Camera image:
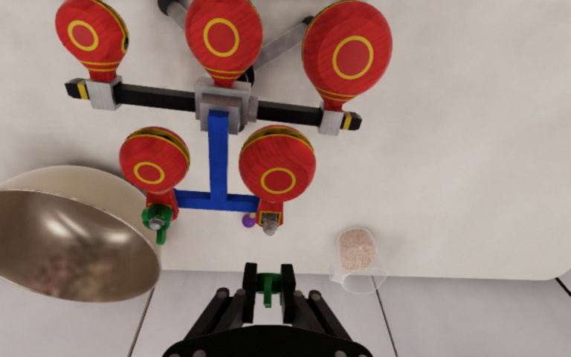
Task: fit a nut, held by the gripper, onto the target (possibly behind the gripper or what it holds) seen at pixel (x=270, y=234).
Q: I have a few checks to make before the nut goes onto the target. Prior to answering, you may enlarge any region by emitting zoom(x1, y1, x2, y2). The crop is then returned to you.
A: zoom(210, 210, 320, 320)
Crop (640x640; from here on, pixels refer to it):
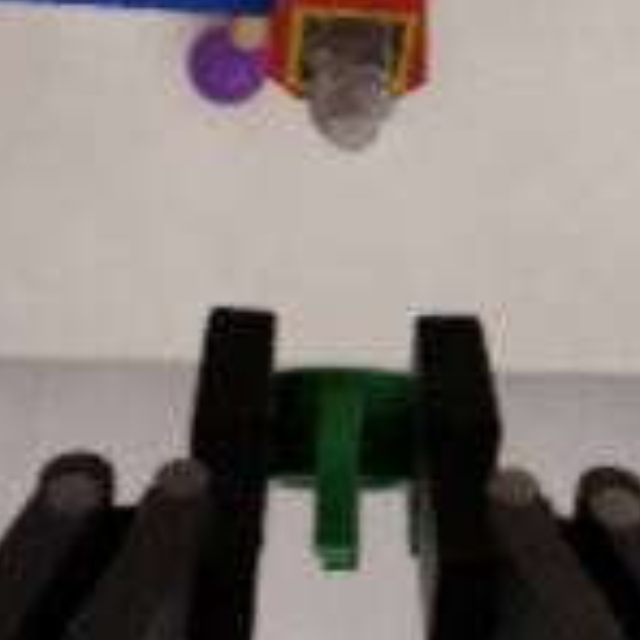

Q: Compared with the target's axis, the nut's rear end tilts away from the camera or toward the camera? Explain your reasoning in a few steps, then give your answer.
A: If it were straight, the nut would be seen about 58° from end-on
It's seen about 82° from end-on
Its rear end leans 82 - 58 = 24° away from the camera, so its leading end points toward the camera
Final answer: away

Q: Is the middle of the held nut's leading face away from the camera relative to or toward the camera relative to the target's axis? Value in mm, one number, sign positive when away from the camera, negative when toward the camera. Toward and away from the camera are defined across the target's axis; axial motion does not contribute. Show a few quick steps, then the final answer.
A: Leading end at (344, 377), target at (351, 142)
Gap along the axis ≈ 31.5 mm
Pushed straight on, it lands at (349, 152)
Its miss has a component of 10.1 px away from the camera
Scale that way ≈ 5.2 px/mm
Offset = 10.1 / 5.2 = 1.9 mm
Final answer: 1.9

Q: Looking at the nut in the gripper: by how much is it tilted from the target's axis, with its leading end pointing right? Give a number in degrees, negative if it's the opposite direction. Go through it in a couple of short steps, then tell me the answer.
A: Leading end at (344, 377)
10 mm back along its center line: (340, 474)
If it were straight, that would be at (342, 462)
The difference has a component of 1.6 px left
At about 9.39 px/mm, that's 1.6 / 9.39 = 0.2 mm
Its rear end leans asin(0.2 / 10) = 1° that way, so its leading end points right
Final answer: 1

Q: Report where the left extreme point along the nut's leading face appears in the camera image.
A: (262, 375)

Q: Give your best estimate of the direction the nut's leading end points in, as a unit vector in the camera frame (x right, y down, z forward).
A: [0.01, -0.89, 0.46]
